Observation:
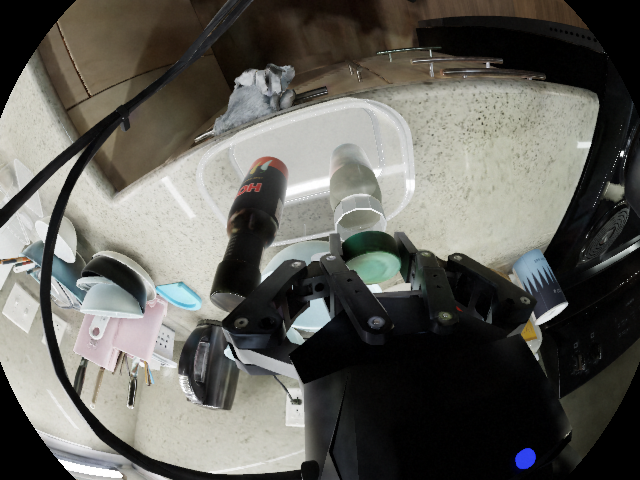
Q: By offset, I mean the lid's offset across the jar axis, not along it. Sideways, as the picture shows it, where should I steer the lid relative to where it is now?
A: Further left
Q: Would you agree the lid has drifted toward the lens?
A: No
